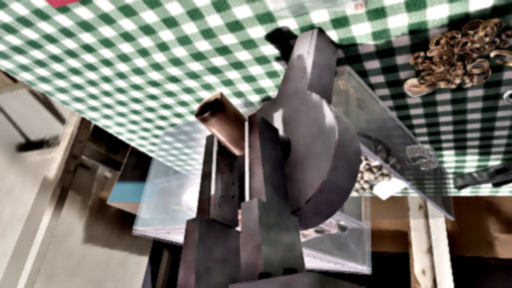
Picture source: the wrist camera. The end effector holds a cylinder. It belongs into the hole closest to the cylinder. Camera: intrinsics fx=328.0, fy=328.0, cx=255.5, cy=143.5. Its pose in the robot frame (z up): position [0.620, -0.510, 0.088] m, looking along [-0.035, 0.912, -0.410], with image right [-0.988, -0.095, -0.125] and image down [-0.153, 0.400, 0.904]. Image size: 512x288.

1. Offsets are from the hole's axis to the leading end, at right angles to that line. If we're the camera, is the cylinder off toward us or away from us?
away from us

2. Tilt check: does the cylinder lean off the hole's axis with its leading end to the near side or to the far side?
Near side

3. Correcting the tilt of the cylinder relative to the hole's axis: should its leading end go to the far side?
Yes

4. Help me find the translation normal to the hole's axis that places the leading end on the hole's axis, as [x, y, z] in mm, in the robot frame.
[-4.5, -5.1, 0.7]

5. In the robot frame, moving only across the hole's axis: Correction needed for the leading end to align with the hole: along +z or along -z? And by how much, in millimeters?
0.7 mm +z

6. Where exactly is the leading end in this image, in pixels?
[246, 143]

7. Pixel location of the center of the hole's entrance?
[275, 151]

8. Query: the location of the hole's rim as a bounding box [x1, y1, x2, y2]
[260, 133, 291, 170]

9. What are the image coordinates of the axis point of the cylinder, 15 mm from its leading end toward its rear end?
[224, 121]

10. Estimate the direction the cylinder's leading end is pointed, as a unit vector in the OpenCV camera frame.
[0.60, 0.62, 0.51]

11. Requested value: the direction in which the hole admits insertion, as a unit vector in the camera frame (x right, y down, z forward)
[0.68, 0.38, 0.63]

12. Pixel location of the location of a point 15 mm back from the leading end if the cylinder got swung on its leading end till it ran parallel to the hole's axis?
[221, 129]

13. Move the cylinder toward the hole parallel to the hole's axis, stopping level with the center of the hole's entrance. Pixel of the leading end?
[264, 153]

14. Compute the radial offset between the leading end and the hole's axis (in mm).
6.8

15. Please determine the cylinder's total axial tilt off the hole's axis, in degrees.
15.9
